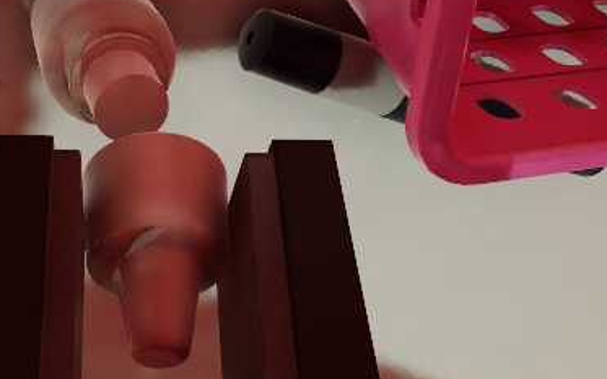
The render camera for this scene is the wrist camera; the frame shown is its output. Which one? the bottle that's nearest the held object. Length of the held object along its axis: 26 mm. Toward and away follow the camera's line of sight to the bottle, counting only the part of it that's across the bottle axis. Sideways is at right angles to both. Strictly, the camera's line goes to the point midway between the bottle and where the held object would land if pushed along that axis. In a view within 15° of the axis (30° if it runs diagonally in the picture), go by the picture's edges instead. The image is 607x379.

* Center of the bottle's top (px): [131, 109]
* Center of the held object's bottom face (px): [154, 177]
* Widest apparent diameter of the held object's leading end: 144 px
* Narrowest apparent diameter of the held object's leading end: 91 px
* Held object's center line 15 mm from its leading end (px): [157, 275]
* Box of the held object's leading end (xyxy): [82, 128, 226, 220]
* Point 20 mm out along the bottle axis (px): [160, 169]
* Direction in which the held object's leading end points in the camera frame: [-0.02, -0.76, 0.65]
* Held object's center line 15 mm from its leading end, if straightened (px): [184, 244]
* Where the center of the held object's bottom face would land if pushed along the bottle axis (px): [114, 89]

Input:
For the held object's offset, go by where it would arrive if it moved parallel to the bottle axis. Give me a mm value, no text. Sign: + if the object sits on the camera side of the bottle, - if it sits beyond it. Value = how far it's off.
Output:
4.9

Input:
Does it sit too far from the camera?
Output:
No.

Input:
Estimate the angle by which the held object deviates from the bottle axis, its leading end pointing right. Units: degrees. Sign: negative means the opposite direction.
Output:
17

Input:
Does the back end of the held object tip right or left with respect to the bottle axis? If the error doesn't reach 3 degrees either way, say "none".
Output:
Left

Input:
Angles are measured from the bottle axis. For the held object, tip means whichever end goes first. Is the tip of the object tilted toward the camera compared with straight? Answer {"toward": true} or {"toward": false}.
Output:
{"toward": true}

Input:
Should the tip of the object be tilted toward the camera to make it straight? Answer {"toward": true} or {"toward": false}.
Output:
{"toward": false}

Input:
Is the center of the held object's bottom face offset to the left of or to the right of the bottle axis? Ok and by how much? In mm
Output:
1.2 mm left

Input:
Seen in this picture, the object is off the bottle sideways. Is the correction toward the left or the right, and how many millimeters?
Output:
Toward the right, 1.2 mm
